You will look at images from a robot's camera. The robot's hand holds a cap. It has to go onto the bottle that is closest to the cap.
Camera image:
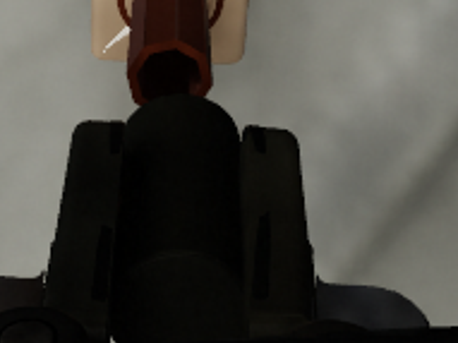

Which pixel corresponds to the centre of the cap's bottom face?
(180, 145)

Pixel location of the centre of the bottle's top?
(169, 79)

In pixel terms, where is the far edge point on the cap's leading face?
(179, 196)

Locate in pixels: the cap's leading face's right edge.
(240, 144)

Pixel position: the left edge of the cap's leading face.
(119, 146)

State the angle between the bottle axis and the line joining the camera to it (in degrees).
26 deg

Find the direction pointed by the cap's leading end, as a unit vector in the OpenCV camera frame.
[-0.07, -0.35, 0.94]

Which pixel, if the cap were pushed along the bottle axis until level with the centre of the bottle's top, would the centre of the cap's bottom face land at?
(179, 107)

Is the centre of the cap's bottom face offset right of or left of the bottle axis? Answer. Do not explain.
Right

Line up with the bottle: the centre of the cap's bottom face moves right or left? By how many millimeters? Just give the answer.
Left, 1.5 mm

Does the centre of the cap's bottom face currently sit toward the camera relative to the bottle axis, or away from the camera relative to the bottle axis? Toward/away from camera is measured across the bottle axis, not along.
Away

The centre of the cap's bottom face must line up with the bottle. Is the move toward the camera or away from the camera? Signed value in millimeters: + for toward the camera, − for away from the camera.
+4.6

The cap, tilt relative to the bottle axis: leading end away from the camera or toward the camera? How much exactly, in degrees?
Toward, 4 deg

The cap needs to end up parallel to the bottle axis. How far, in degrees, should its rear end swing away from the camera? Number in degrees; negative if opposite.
-4
